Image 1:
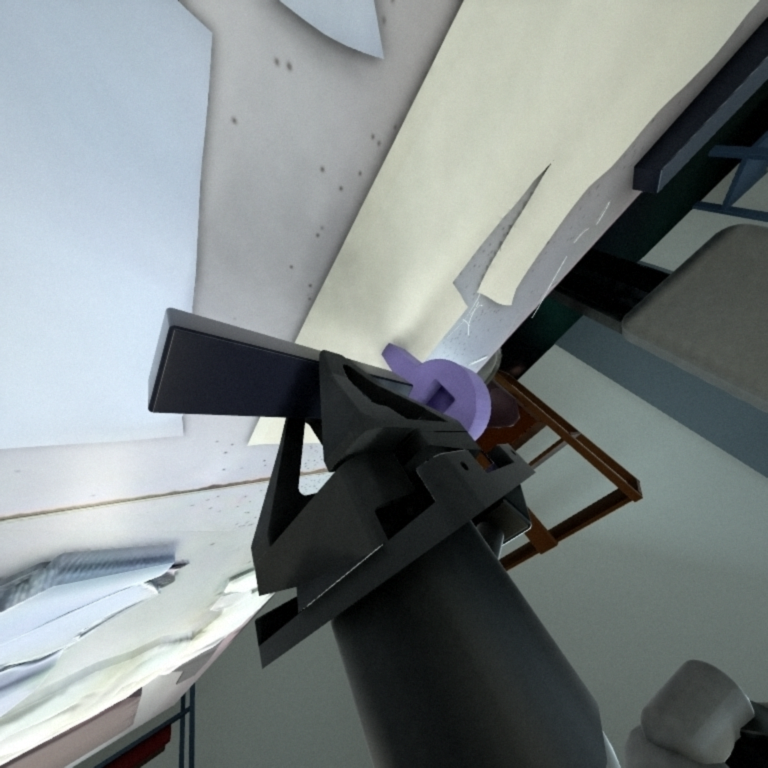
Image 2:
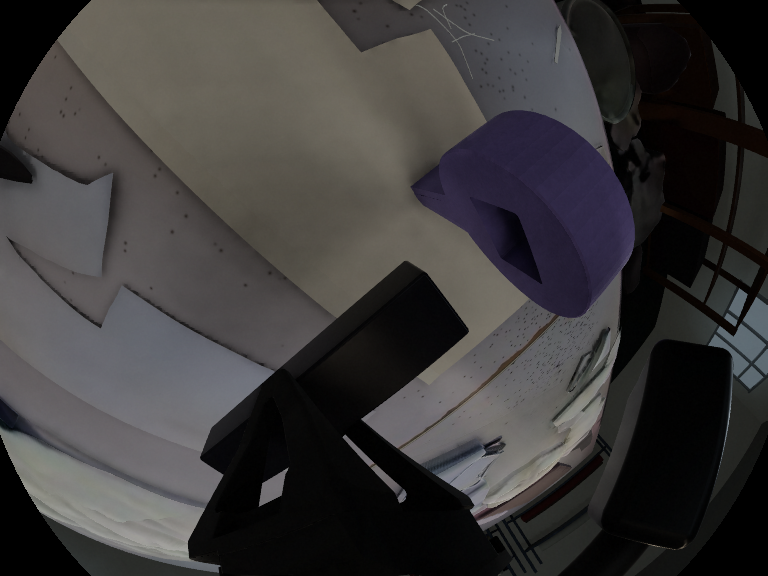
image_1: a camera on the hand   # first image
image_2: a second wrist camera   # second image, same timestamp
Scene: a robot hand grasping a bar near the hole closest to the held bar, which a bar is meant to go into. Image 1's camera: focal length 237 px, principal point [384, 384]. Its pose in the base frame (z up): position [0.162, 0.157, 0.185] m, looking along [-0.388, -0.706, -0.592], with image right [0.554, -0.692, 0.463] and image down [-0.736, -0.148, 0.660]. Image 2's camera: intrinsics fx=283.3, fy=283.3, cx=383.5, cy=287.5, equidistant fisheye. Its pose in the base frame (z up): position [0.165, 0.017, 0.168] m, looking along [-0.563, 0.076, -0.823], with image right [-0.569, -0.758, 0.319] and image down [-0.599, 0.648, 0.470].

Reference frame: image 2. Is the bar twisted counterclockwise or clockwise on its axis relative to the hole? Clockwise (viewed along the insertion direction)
counterclockwise
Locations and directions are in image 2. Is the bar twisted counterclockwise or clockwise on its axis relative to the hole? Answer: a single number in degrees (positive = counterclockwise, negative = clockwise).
13
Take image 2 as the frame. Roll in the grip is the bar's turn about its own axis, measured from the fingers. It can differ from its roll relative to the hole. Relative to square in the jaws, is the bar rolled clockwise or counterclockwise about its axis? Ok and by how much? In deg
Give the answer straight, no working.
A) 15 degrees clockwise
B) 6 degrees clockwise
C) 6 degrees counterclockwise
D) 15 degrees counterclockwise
D
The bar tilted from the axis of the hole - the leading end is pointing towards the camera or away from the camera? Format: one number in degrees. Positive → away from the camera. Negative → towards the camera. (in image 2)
3
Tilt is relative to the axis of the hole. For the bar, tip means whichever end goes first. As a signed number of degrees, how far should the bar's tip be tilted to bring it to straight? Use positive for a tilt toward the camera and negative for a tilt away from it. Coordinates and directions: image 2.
+3°
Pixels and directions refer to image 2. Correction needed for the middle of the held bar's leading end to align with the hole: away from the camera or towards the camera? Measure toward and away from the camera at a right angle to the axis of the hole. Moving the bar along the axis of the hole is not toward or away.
towards
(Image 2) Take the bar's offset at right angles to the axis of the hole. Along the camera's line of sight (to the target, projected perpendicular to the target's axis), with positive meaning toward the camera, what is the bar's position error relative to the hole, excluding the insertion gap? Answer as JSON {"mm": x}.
{"mm": -15.8}
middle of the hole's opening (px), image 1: [432, 403]
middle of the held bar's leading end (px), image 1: [394, 396]
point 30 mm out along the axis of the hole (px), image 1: [411, 400]
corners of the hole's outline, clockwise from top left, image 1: [435, 378], [455, 399], [429, 429], [411, 406]
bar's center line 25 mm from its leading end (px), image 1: [373, 392]
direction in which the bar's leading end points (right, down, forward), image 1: [0.65, 0.14, 0.74]
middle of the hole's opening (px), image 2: [507, 240]
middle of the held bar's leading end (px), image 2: [437, 293]
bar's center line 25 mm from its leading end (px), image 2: [393, 331]
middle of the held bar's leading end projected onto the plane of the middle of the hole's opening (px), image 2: [494, 244]
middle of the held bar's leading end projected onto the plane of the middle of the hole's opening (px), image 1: [417, 400]
